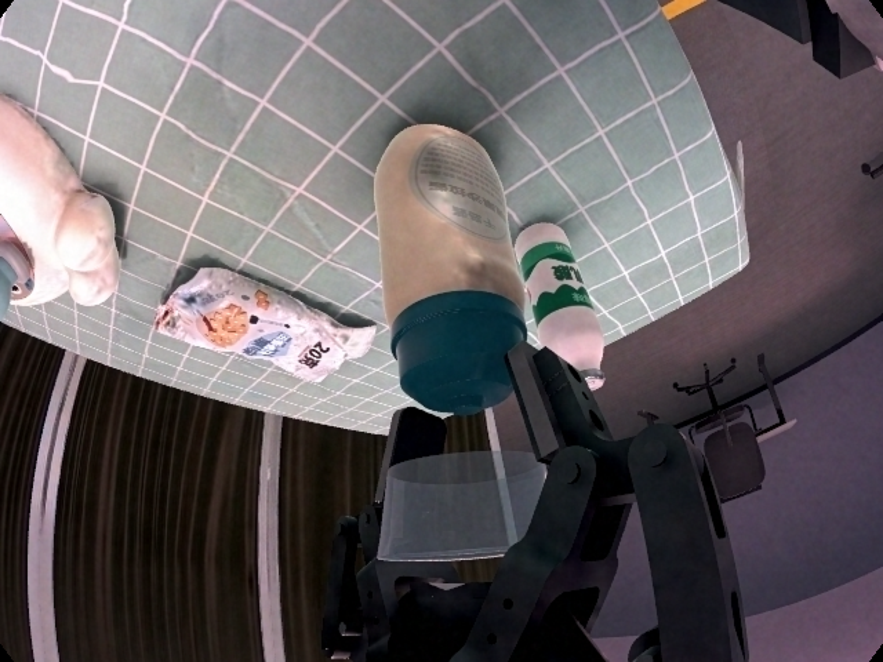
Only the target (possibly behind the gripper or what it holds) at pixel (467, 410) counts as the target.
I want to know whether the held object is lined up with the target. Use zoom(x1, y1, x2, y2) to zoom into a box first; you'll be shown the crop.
zoom(330, 330, 600, 600)
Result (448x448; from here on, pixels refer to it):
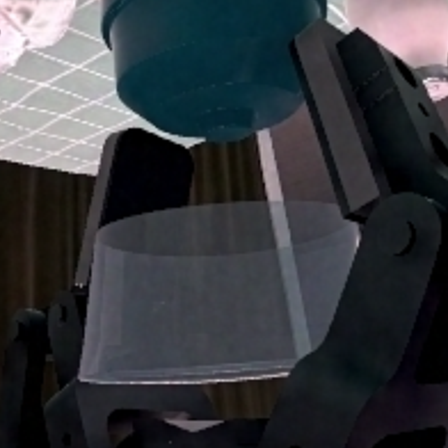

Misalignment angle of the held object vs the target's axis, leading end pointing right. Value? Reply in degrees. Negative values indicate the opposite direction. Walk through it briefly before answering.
Leading end at (226, 233)
20 mm back along its center line: (233, 340)
If it were straight, that would be at (237, 340)
The difference has a component of 3.8 px left
At about 5.69 px/mm, that's 3.8 / 5.69 = 0.7 mm
Its rear end leans asin(0.7 / 20) = 2° that way, so its leading end points right
So: +2

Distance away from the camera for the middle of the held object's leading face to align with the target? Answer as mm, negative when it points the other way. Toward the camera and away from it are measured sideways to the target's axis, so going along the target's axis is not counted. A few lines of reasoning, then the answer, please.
Leading end at (226, 233), target at (228, 134)
Gap along the axis ≈ 19.6 mm
Pushed straight on, it lands at (215, 135)
Its miss has a component of 0.5 px toward the camera
Scale that way ≈ 1.64 px/mm
Offset = 0.5 / 1.64 = 0.3 mm
So: +0.3

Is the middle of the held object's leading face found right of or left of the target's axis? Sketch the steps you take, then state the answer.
Leading end at (226, 233), target at (228, 134)
Gap along the axis ≈ 19.6 mm
Pushed straight on, it lands at (215, 135)
Its miss has a component of 13.7 px left
Scale that way ≈ 5.13 px/mm
Offset = 13.7 / 5.13 = 2.7 mm
So: Left

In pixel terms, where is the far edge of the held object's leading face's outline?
(229, 254)

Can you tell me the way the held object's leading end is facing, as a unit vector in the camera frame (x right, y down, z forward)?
[-0.05, -0.84, 0.55]

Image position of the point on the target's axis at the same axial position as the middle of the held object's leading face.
(240, 232)
